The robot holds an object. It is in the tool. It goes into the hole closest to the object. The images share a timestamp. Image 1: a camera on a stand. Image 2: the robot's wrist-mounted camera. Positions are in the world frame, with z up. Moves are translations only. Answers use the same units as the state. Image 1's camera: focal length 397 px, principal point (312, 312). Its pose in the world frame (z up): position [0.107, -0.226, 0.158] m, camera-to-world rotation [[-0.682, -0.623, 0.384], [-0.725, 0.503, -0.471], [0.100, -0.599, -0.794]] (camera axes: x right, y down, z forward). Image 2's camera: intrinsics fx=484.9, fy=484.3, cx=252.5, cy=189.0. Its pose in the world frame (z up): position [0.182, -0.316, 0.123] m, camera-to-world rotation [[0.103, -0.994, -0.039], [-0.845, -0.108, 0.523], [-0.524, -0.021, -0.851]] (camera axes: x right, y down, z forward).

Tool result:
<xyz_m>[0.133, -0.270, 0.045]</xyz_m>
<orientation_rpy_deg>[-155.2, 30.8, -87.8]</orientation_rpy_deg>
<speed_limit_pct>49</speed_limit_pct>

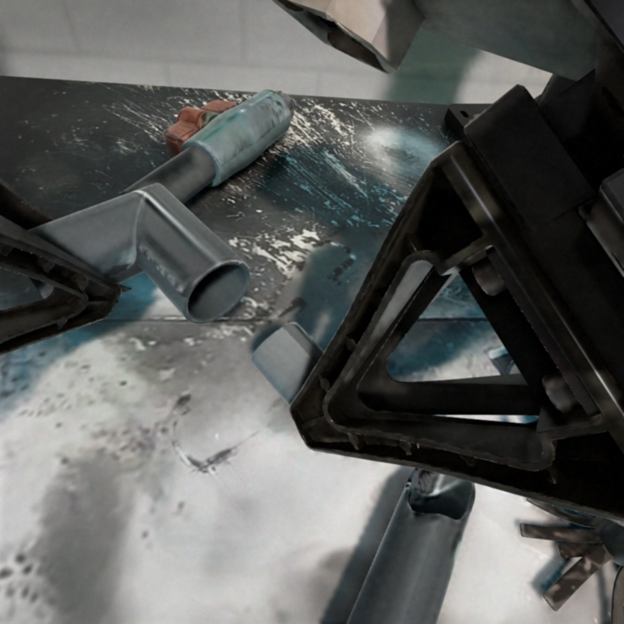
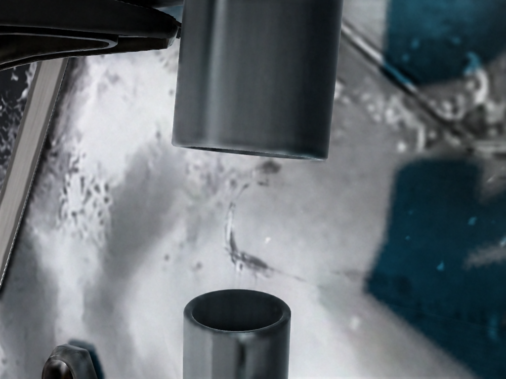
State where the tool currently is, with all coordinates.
[0.133, -0.270, 0.045]
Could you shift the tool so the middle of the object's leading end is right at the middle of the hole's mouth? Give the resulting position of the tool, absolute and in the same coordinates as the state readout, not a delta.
[0.160, -0.269, 0.044]
